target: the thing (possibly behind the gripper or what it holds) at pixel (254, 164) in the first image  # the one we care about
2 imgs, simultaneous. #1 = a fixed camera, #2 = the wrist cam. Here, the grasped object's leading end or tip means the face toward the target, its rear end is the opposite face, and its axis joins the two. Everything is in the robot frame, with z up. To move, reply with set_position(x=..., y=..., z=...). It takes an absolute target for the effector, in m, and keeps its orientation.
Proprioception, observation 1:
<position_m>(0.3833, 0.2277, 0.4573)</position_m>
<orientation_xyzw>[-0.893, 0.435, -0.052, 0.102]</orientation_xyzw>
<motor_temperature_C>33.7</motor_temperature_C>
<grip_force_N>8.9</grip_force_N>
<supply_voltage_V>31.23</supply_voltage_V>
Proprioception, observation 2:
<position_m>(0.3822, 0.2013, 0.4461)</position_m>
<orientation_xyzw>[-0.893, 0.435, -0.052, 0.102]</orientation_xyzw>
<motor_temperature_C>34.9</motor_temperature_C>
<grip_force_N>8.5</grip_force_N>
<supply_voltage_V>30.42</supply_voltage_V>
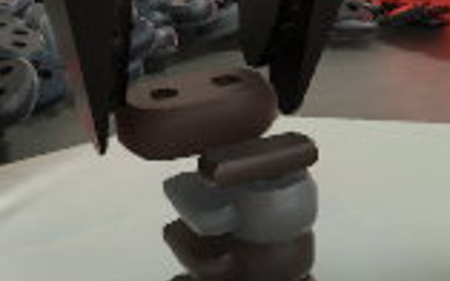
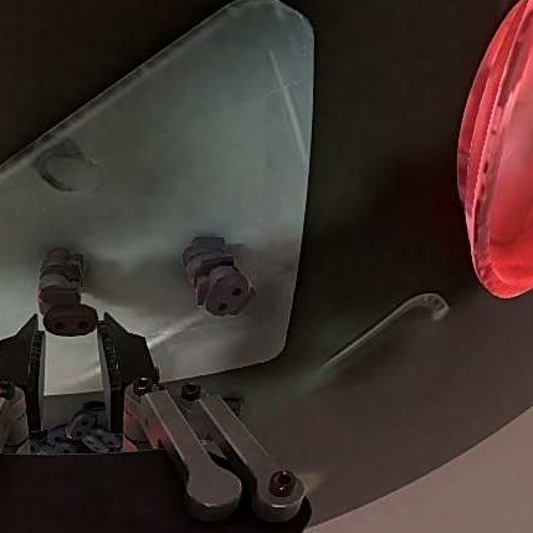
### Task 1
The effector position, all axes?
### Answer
(0.3822, 0.2013, 0.4461)

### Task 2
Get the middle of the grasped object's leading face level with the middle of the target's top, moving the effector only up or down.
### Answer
set_position(x=0.3822, y=0.2013, z=0.4414)

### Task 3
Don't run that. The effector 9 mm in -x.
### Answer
set_position(x=0.3732, y=0.2013, z=0.4461)
